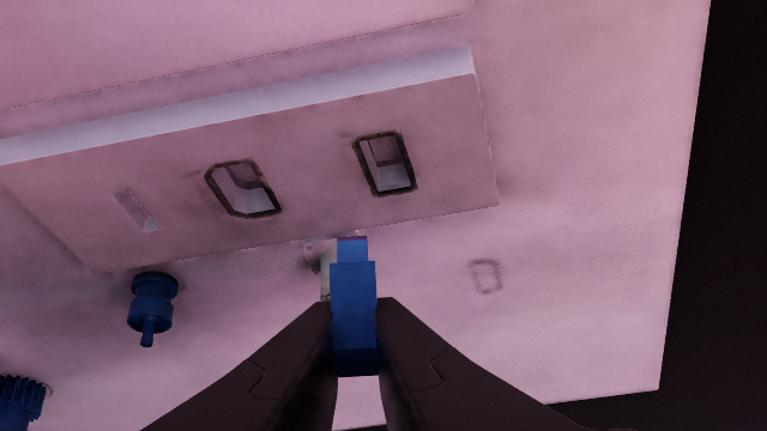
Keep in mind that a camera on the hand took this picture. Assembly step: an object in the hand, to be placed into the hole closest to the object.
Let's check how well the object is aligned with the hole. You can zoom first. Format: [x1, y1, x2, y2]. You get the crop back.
[230, 61, 600, 431]
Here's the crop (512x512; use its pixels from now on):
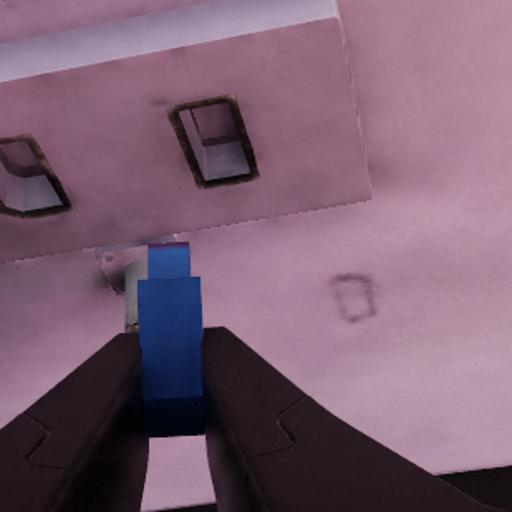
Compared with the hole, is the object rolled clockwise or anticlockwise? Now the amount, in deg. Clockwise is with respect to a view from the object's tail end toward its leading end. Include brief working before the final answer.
Across its leading end, its midline runs from [151, 282] to [191, 280]
Matched to the hole, that would run from [152, 285] to [191, 278]
So it's rolled about 11° clockwise
=> 11 degrees clockwise
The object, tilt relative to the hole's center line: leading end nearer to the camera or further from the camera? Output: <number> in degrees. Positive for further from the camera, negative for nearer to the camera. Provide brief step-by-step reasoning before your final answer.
Leading end at [171, 281]
20 mm back along its center line: [174, 381]
If it were straight, that would be at [175, 393]
The difference has a component of 10.3 px nearer to the camera
At about 3.07 px/mm, that's 10.3 / 3.07 = 3.4 mm
Its tail end leans asin(3.4 / 20) = 10° that way, so its leading end points further from the camera
=> 10
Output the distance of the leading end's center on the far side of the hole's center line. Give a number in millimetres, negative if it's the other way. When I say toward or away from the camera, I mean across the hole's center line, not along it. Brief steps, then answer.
Leading end at [171, 281], hole at [215, 144]
Gap along the axis ≈ 27.1 mm
Pushed straight in, it lands at [168, 152]
Its miss has a component of 5.2 px further from the camera
Scale that way ≈ 3.62 px/mm
Offset = 5.2 / 3.62 = 1.4 mm
=> 1.4
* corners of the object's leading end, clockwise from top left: [147, 243], [189, 241], [194, 317], [155, 319]
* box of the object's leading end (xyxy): [147, 241, 194, 319]
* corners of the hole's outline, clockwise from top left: [176, 111], [227, 101], [252, 175], [204, 184]
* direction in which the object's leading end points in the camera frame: [-0.04, -0.70, 0.72]
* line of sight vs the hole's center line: 50 degrees
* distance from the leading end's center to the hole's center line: 8.5 mm
